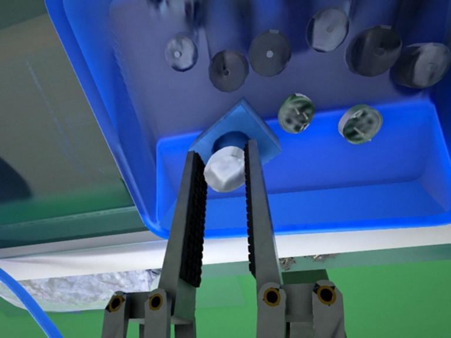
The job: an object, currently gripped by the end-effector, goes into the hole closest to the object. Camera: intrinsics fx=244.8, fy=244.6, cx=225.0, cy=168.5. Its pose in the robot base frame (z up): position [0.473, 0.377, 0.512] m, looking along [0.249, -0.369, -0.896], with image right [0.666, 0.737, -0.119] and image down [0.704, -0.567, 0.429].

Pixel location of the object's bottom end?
[228, 164]
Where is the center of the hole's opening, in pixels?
[232, 150]
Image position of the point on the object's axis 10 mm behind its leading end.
[226, 171]
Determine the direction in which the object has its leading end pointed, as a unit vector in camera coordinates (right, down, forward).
[0.13, -0.43, 0.89]
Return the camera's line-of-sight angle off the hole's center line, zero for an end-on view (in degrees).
22°
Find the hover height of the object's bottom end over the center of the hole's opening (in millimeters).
14.7 mm
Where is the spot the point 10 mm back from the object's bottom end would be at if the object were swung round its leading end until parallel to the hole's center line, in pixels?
[227, 171]
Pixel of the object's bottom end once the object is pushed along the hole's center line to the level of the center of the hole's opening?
[230, 156]
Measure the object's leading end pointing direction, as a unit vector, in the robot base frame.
[0.01, 0.01, -1.00]
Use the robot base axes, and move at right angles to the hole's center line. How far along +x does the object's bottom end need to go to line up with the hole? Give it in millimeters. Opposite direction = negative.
-2.8
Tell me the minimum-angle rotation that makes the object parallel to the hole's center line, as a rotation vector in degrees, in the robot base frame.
[-1, 0, 0]
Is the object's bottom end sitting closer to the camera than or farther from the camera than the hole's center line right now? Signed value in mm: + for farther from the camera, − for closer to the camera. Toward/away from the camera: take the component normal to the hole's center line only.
4.6
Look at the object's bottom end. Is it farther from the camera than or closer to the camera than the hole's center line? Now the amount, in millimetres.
farther, 4.6 mm
